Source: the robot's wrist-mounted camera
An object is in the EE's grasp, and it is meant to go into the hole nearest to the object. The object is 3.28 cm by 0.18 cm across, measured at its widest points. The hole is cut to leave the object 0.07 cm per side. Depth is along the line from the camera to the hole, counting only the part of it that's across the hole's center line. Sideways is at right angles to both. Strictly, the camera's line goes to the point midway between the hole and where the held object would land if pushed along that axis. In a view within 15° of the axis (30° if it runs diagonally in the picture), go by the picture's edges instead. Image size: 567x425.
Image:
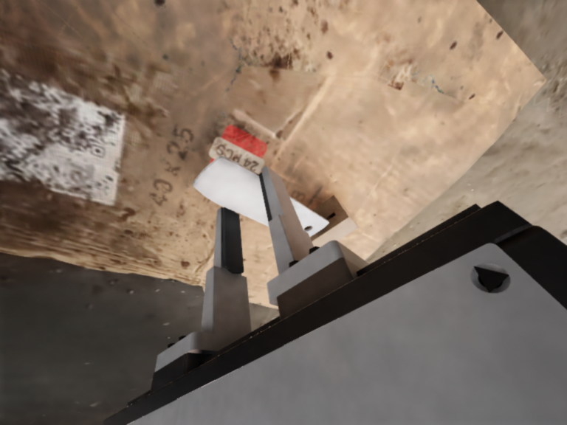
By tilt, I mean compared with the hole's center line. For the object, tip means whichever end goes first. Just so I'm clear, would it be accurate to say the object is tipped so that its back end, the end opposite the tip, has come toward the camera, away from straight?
No
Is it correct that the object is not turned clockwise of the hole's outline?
No
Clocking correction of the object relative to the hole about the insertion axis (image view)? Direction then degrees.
CCW 3 deg
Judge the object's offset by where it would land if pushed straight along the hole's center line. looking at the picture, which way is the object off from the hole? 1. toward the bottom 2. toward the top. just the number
1
